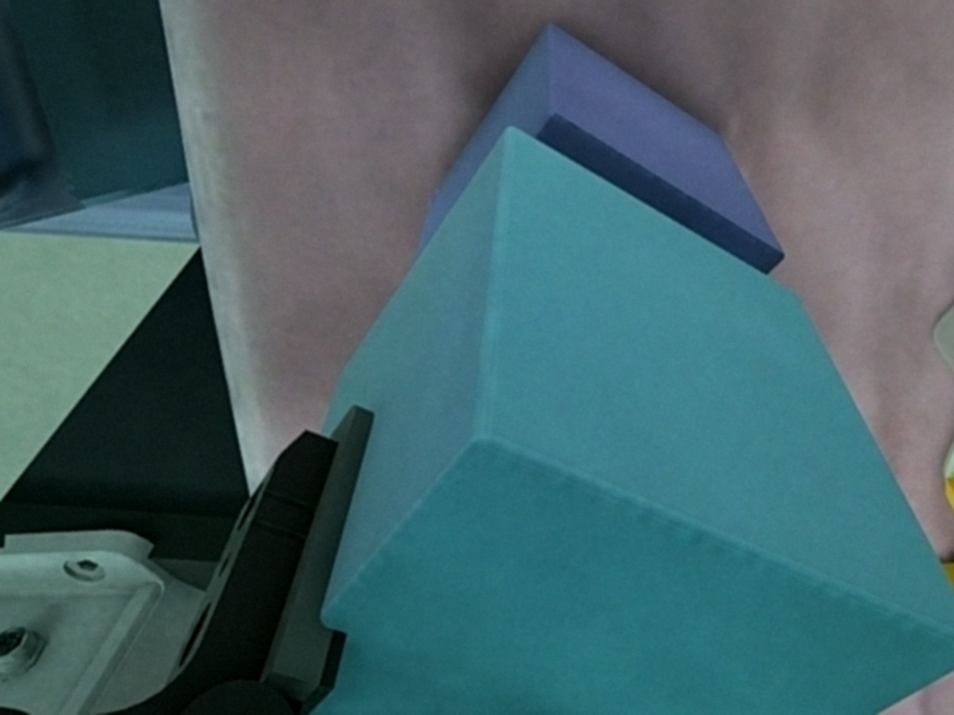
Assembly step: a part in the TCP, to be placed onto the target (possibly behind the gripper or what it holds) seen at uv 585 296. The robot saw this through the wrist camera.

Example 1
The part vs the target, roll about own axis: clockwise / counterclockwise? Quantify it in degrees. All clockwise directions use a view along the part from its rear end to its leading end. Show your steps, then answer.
Across its leading end, its midline runs from (416,258) to (691,394)
Matched to the target, that would run from (417,257) to (691,395)
So it's rolled about 0°
Answer: 0°
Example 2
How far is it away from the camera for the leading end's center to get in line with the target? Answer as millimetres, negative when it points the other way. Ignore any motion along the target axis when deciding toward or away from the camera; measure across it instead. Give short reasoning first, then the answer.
Leading end at (564,331), target at (585,296)
Gap along the axis ≈ 17.9 mm
Pushed straight on, it lands at (562,281)
Its miss has a component of 17.0 px towards the camera
Scale that way ≈ 3.32 px/mm
Offset = 17.0 / 3.32 = 5.1 mm
Answer: 5.1
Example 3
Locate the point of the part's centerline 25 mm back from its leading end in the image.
(568,423)
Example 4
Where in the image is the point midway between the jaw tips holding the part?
(540,525)
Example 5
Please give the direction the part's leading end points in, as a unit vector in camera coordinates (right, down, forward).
[-0.03, -0.50, 0.86]
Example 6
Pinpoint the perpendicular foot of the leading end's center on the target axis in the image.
(589,348)
